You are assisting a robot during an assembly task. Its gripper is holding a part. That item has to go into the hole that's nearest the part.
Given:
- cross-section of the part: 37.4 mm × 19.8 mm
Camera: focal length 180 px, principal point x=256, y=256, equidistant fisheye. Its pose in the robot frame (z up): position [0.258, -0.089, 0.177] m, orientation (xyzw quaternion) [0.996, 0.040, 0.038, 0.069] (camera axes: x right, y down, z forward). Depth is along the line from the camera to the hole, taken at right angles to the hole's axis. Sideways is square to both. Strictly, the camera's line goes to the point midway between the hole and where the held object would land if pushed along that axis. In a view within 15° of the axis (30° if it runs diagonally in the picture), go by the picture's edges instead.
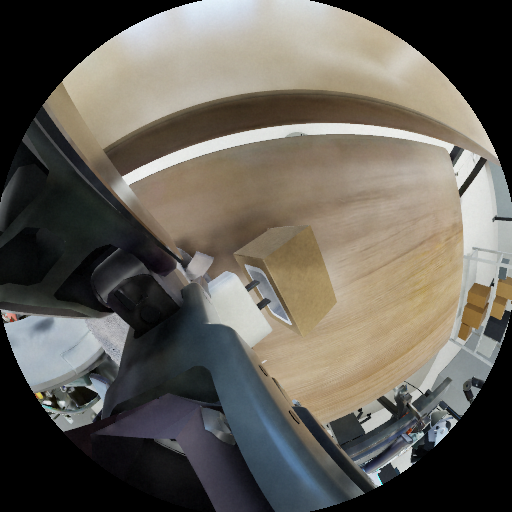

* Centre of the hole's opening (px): x=268, y=295
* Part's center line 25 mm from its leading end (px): x=225, y=319
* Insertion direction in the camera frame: [0.76, -0.54, 0.36]
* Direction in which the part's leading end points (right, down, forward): [0.77, -0.54, 0.34]
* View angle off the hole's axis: 74°
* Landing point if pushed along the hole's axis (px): x=269, y=285
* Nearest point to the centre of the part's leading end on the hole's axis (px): x=262, y=300

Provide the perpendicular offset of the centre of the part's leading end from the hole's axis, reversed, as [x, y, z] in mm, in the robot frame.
[2.0, -10.7, -11.8]

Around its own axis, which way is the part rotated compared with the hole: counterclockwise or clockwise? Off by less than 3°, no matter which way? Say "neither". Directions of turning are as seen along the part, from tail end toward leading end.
Counterclockwise

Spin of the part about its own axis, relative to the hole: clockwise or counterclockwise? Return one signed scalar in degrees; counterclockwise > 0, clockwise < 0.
5

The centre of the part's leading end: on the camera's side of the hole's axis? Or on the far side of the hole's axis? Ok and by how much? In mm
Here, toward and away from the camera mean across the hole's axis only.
Unclear from this view: probably between 22 mm to the camera's side and 12 mm to the camera's side. I'd look again from closer, or from another side.

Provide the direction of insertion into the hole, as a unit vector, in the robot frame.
[0.75, 0.55, -0.37]

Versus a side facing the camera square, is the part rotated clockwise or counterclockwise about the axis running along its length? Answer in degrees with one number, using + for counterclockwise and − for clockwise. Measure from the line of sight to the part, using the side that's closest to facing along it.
-25

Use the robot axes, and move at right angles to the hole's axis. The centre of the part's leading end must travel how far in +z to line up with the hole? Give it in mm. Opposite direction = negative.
-12

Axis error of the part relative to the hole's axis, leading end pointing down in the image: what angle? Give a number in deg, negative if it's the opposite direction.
0
